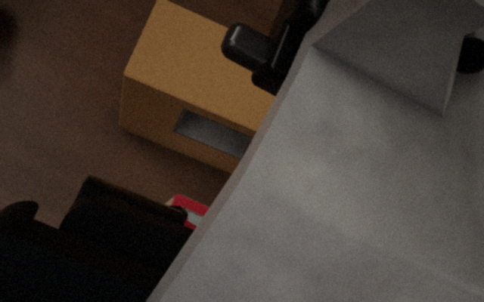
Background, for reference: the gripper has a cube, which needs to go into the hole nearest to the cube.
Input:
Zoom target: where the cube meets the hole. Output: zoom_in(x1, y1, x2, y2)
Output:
zoom_in(150, 20, 410, 280)
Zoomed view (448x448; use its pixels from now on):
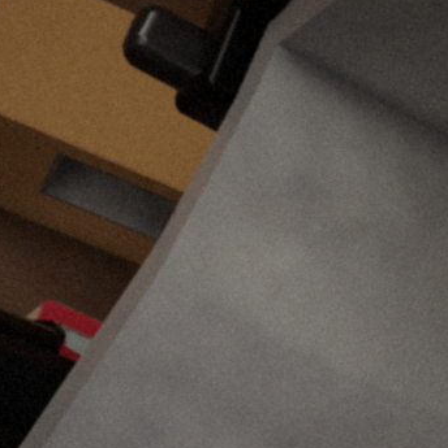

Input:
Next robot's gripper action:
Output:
Tilt the cube's back end 7.7° further from the camera, pivoting on its leading end. Roll it 5.4° anticlockwise, as seen from its back end. Move the cube 6.1 mm to the left and 19.2 mm further from the camera. Then slide it straight in.

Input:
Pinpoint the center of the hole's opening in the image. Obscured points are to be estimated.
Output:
(114, 201)

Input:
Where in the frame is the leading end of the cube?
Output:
(90, 340)

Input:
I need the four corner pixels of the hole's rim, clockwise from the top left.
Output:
(63, 156), (192, 211), (157, 239), (44, 192)

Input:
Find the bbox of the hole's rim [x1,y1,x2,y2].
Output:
[44, 156, 192, 239]

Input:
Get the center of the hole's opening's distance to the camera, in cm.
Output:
21.4 cm

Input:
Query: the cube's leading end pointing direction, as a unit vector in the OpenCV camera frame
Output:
[0.31, -0.86, 0.42]

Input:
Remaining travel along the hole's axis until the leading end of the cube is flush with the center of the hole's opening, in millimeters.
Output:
36.6 mm

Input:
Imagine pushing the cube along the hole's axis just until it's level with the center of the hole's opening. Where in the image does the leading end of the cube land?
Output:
(148, 186)

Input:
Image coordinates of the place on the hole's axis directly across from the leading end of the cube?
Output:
(59, 342)
